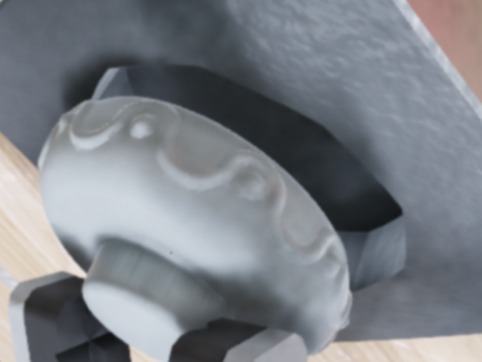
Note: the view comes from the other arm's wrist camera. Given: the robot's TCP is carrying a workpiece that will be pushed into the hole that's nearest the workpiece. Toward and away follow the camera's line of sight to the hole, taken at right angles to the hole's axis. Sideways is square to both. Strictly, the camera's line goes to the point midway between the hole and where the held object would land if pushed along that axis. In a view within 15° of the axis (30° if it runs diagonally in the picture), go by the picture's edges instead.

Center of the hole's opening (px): (238, 197)
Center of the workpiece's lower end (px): (208, 207)
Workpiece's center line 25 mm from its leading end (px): (149, 325)
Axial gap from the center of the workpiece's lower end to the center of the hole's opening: 0.32 cm
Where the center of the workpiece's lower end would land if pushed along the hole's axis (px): (215, 193)
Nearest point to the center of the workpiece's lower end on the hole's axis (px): (231, 212)
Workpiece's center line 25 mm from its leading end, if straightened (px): (156, 330)
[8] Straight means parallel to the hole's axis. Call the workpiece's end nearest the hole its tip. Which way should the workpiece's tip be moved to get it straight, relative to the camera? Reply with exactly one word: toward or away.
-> toward
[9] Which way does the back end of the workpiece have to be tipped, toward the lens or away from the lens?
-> Away from the lens
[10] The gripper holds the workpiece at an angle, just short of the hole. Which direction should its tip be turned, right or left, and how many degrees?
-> Left, 3 degrees
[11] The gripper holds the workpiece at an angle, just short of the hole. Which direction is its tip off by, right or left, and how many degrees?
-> Right, 3 degrees
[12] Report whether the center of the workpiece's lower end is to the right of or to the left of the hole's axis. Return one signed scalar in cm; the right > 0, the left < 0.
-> -0.43
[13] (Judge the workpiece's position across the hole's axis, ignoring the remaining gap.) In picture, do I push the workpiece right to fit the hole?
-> Yes
